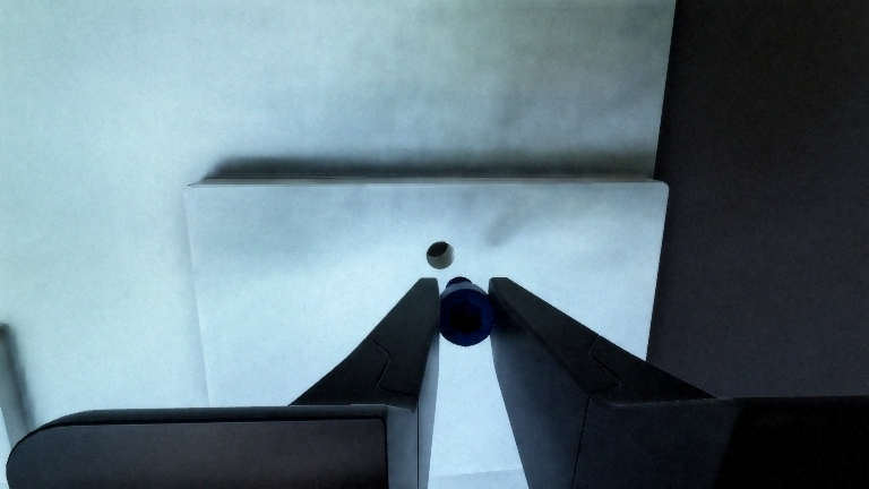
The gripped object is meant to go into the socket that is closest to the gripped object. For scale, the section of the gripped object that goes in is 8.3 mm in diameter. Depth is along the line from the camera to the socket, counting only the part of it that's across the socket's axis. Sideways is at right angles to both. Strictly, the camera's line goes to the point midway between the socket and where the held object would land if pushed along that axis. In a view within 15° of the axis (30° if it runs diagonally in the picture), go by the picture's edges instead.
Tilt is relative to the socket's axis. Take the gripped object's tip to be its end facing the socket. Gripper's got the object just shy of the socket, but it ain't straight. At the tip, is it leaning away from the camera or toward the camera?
Away

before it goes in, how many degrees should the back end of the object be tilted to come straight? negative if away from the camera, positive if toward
-11°

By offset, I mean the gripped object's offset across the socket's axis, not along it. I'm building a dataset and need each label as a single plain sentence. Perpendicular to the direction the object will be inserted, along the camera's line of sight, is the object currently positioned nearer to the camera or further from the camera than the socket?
It is positioned further from the camera.

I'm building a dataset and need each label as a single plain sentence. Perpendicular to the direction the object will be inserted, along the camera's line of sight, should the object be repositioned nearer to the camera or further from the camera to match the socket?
It should be repositioned nearer to the camera.

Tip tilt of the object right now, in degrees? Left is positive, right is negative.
-3°

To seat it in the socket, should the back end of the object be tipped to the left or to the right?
right

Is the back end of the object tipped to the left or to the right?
left
